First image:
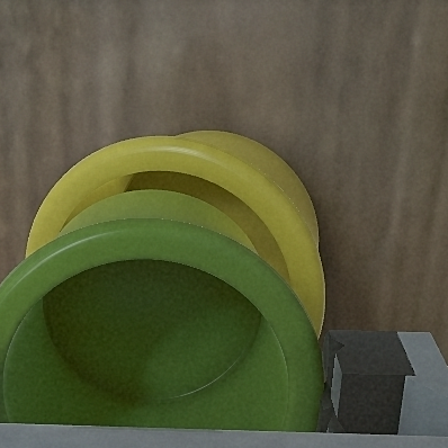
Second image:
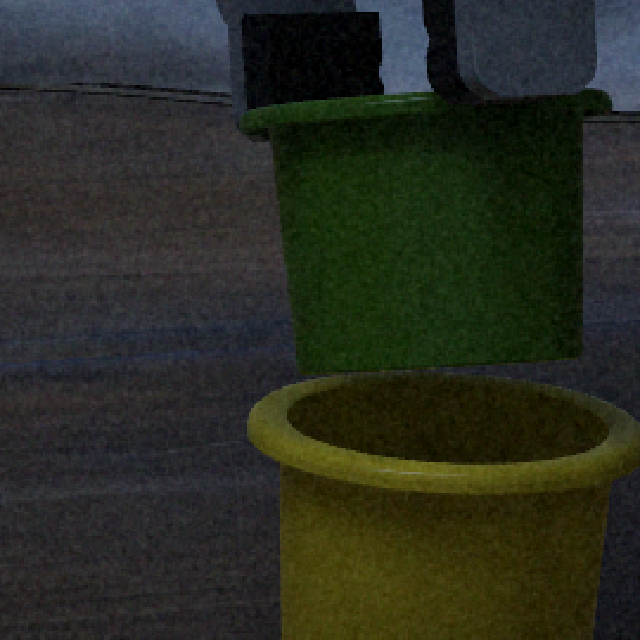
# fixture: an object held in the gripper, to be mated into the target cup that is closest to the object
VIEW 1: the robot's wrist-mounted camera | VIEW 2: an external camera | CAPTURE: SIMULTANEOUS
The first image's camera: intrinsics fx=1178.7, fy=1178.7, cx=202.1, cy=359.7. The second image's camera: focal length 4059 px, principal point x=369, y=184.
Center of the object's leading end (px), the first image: x=153, y=299
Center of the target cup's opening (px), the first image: x=167, y=294
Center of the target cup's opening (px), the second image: x=448, y=418
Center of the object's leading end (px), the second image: x=440, y=366
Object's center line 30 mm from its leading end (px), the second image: x=427, y=147
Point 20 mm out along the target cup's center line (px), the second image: x=455, y=277
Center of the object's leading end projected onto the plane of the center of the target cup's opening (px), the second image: x=437, y=420
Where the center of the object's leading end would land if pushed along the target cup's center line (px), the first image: x=165, y=284
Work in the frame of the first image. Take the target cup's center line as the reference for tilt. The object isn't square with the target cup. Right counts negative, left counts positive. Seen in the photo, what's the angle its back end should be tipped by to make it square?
15°
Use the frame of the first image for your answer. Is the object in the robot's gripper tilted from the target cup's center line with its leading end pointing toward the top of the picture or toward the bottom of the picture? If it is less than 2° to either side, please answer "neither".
neither
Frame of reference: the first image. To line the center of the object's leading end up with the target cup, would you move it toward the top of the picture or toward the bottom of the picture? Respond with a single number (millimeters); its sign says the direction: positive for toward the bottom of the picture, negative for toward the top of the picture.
+2
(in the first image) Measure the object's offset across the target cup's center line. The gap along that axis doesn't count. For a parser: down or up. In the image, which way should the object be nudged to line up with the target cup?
down
